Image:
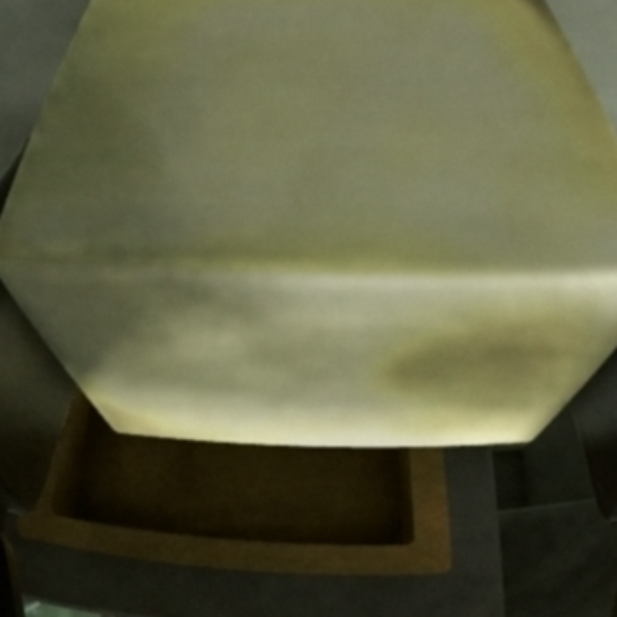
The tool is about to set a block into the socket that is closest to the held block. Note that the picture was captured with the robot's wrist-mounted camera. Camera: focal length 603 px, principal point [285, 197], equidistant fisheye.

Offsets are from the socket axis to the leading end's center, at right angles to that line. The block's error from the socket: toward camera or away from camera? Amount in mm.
Away from camera, 5.8 mm.
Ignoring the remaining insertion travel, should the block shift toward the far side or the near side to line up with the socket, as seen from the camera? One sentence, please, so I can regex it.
It should shift toward the near side.
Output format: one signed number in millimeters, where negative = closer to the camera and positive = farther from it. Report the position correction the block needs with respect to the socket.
-5.8
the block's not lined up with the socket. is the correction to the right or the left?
to the left
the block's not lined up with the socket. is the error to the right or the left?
to the right
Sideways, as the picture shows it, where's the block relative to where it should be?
Too far right
